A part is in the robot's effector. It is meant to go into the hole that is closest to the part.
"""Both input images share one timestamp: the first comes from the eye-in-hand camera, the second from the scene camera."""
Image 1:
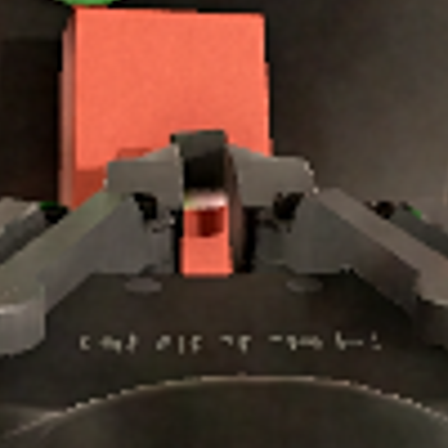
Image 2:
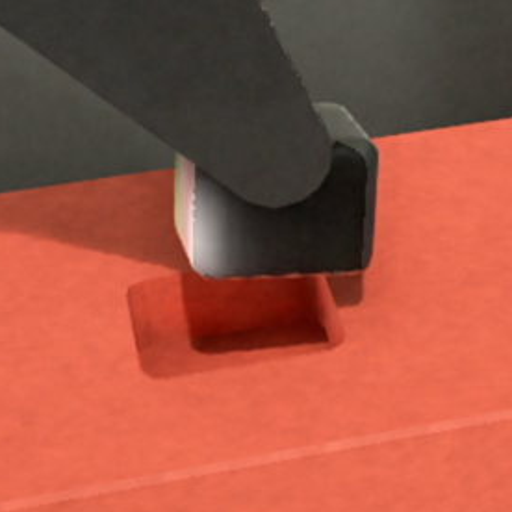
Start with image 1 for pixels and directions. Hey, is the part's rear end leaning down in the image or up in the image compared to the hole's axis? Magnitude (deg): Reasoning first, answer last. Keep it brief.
Leading end at (198, 179)
10 mm back along its center line: (200, 161)
If it were straight, that would be at (210, 167)
The difference has a component of 6.9 px up in the image
At about 4.75 px/mm, that's 6.9 / 4.75 = 1.5 mm
Its rear end leans asin(1.5 / 10) = 9° that way, so its leading end points down in the image
So: Up, 9°

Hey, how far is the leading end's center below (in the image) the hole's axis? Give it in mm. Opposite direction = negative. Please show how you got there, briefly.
Leading end at (198, 179), hole at (190, 200)
Gap along the axis ≈ 5.3 mm
Pushed straight in, it lands at (192, 184)
Its miss has a component of 15.2 px up in the image
Scale that way ≈ 4.51 px/mm
Offset = 15.2 / 4.51 = 3.4 mm
So: -3.4

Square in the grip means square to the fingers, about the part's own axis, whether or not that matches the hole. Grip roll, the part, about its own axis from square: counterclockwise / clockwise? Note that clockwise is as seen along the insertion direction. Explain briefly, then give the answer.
Across its leading end, its midline runs from (170, 181) to (226, 177)
Square in the fingers, that would run from (170, 178) to (227, 179)
So it's rolled about 5° counterclockwise
So: Counterclockwise

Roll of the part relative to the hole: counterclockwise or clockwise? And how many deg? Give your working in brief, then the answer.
Across its leading end, its midline runs from (170, 181) to (226, 177)
Matched to the hole, that would run from (170, 180) to (226, 177)
So it's rolled about 2° counterclockwise
So: Counterclockwise, 2°

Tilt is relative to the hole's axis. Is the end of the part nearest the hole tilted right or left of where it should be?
right

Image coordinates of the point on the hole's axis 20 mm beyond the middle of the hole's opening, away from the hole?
(213, 178)

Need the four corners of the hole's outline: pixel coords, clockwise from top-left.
(157, 163), (221, 164), (223, 236), (158, 236)

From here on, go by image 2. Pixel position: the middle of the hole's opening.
(233, 313)

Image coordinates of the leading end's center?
(271, 255)

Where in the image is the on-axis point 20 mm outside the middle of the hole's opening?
(209, 92)

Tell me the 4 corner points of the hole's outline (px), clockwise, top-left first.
(123, 282), (316, 252), (350, 346), (142, 382)

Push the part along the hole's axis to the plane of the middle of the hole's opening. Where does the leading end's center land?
(276, 311)

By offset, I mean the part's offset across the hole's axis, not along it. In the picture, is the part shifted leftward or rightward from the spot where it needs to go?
It's shifted rightward.
